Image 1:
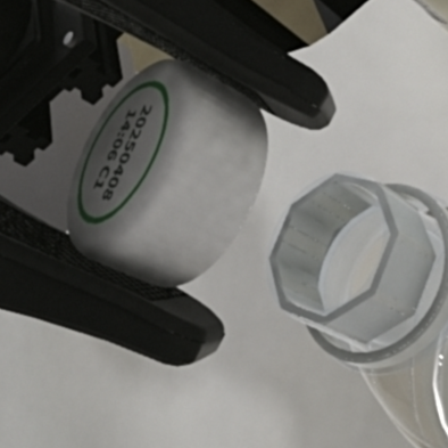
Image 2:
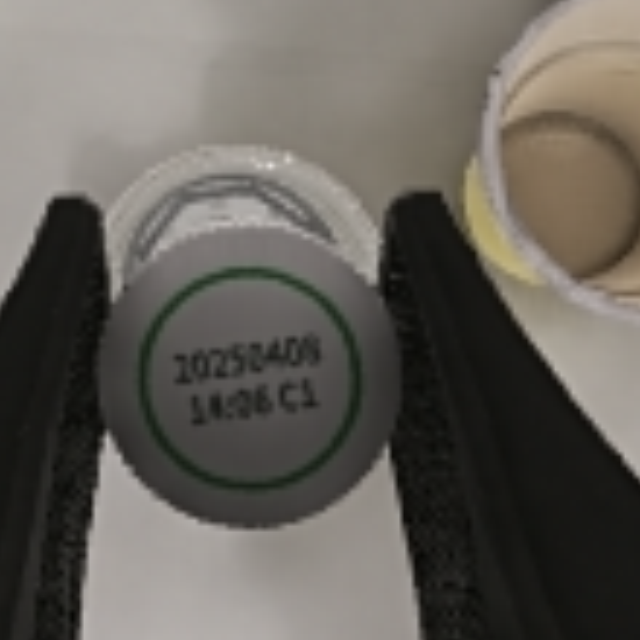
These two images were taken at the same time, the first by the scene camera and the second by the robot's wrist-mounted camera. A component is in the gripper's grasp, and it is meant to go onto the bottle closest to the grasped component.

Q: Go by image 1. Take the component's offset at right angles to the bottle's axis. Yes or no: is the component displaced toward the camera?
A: No

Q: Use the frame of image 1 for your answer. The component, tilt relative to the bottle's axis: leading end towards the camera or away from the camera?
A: towards

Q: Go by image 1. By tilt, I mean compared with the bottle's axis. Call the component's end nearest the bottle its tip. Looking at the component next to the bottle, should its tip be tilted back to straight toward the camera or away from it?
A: Its tip should be tilted back away from the camera.
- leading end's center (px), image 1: (200, 189)
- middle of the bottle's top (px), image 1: (326, 244)
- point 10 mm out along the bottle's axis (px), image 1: (286, 222)
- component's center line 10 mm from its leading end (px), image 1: (146, 162)
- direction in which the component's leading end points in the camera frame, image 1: [0.72, 0.41, 0.55]
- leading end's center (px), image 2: (245, 356)
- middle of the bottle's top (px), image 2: (230, 276)
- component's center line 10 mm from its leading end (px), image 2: (248, 371)
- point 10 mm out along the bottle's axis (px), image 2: (229, 271)
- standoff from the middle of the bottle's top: 19.4 mm
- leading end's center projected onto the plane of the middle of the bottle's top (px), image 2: (245, 354)
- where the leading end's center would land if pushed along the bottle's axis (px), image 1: (282, 233)

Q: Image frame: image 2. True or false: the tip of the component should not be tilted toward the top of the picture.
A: True

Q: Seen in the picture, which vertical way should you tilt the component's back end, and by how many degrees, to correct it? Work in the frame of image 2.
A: Up, 8.7°
